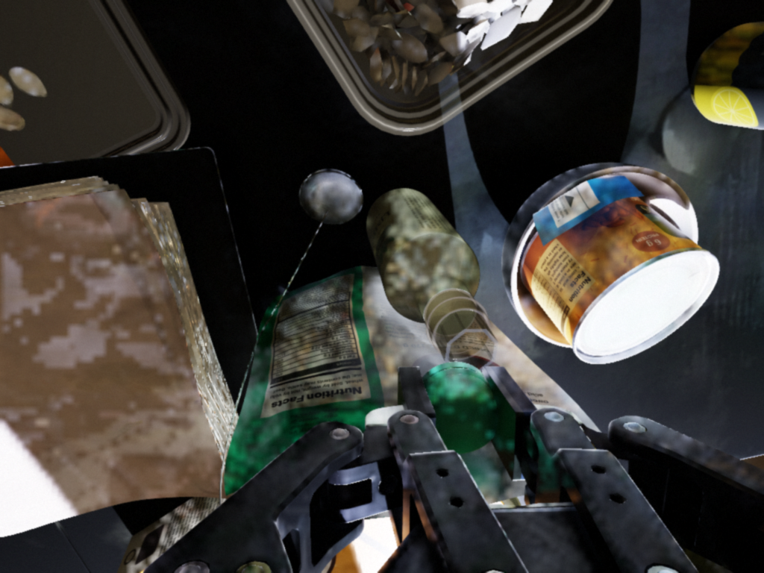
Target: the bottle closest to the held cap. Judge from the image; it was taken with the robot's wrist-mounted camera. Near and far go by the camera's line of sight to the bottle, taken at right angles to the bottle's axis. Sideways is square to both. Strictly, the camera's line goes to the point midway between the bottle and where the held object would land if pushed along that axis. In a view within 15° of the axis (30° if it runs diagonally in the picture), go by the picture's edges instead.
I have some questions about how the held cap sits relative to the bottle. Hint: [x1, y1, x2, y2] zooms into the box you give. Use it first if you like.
[360, 300, 540, 480]
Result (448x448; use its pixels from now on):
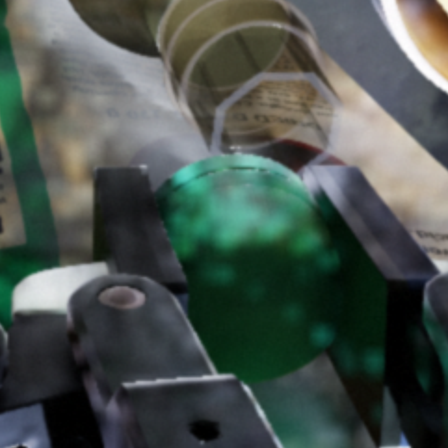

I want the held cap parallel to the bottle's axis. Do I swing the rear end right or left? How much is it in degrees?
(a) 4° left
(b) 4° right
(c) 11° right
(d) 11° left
b

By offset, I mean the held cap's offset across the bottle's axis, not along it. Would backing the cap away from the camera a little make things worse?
Yes

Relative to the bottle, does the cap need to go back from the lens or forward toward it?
Forward toward the lens, 3 mm.
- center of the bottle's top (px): (277, 129)
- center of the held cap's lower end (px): (228, 227)
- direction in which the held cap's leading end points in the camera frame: [-0.05, -0.43, 0.90]
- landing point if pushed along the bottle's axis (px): (208, 179)
